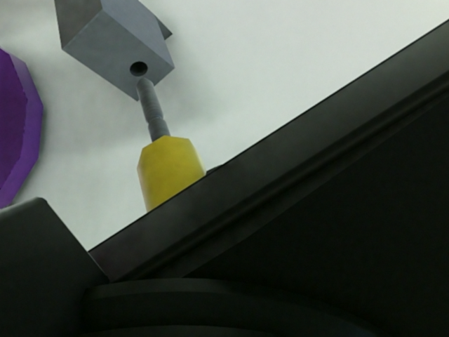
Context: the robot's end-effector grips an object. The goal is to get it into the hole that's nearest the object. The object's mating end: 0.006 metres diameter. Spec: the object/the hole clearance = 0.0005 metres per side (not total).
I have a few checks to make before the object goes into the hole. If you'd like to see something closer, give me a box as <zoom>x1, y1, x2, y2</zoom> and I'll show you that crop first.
<zoom>40, 0, 230, 190</zoom>
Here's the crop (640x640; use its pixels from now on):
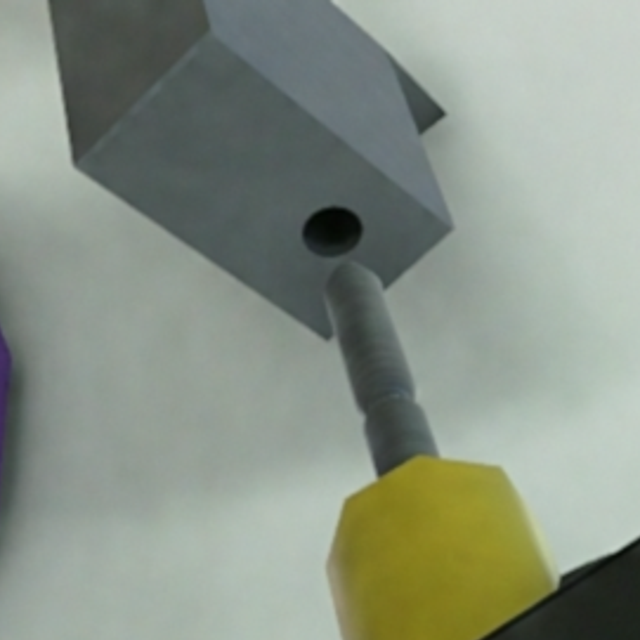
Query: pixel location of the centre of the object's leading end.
(347, 274)
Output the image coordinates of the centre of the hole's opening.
(332, 232)
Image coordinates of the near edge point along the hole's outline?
(325, 208)
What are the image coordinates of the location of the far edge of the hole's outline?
(340, 255)
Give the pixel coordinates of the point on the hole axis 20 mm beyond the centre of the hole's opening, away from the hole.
(366, 340)
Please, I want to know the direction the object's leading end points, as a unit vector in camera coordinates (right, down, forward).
[-0.27, -0.60, 0.75]
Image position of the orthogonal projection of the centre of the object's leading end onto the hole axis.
(362, 328)
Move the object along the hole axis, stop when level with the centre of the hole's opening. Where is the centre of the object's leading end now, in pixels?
(317, 178)
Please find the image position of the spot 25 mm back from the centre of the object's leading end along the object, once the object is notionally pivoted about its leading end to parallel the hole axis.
(396, 430)
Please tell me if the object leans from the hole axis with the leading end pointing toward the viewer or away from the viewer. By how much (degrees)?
9 degrees away
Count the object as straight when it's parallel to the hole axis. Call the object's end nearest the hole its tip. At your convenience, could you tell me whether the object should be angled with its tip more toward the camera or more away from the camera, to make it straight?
Toward
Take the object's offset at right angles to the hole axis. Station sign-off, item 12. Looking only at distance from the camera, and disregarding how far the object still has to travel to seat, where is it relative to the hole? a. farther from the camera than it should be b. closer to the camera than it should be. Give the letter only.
b
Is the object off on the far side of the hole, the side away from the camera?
No
